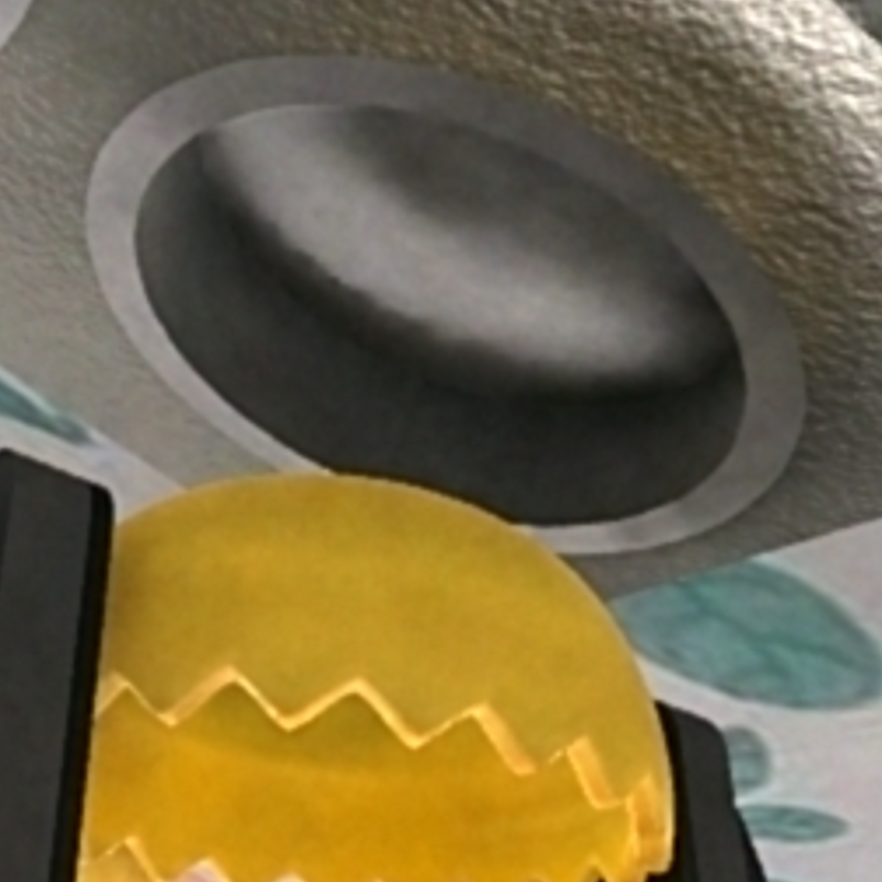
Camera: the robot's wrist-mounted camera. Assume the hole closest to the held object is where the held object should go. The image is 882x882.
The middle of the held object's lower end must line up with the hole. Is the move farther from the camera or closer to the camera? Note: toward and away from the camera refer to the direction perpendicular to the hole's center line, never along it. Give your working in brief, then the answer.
Leading end at (347, 550), hole at (426, 344)
Gap along the axis ≈ 15.6 mm
Pushed straight in, it lands at (415, 383)
Its miss has a component of 40.4 px farther from the camera
Scale that way ≈ 7.47 px/mm
Offset = 40.4 / 7.47 = 5.4 mm
Answer: Closer
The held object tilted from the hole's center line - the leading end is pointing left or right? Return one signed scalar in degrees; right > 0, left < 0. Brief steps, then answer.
Leading end at (347, 550)
20 mm back along its center line: (316, 815)
If it were straight, that would be at (248, 794)
The difference has a component of 71.1 px right
At about 14.81 px/mm, that's 71.1 / 14.81 = 4.8 mm
Its back end leans asin(4.8 / 20) = 14° that way, so its leading end points left
Answer: -14
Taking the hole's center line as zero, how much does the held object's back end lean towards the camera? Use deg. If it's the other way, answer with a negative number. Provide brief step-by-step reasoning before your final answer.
If it were straight, the held object would be seen about 63° from end-on
It's seen about 65° from end-on
Its back end leans 65 - 63 = 2° farther from the camera, so its leading end points closer to the camera
Answer: -2
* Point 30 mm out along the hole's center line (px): (284, 693)
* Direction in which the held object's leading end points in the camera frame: [0.12, -0.90, 0.43]
